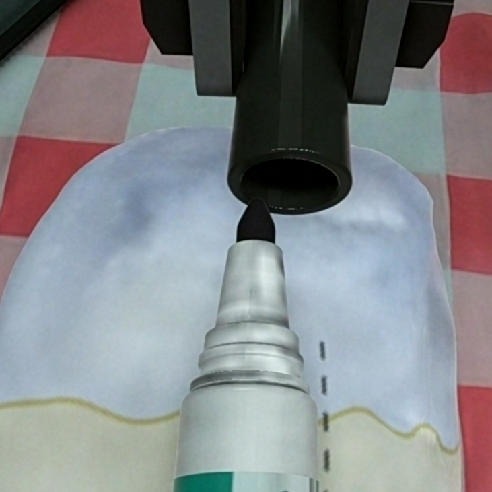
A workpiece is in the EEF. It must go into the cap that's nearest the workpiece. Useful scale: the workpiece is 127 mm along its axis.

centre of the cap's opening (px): (289, 185)
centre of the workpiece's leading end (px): (257, 200)
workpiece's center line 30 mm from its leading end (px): (248, 431)
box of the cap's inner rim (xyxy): [240, 159, 338, 209]
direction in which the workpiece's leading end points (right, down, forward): [0.00, -0.87, 0.49]
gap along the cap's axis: 0.2 mm
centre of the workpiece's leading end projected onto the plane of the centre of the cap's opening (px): (257, 199)

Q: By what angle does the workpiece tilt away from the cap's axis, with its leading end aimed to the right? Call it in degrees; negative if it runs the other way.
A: -1

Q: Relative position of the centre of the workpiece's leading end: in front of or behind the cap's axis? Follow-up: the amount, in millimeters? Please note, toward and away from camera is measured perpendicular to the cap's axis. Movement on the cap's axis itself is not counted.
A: behind, 3.7 mm

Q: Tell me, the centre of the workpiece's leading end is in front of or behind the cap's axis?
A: behind

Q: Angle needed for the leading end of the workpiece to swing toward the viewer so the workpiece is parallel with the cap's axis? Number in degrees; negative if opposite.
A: -1
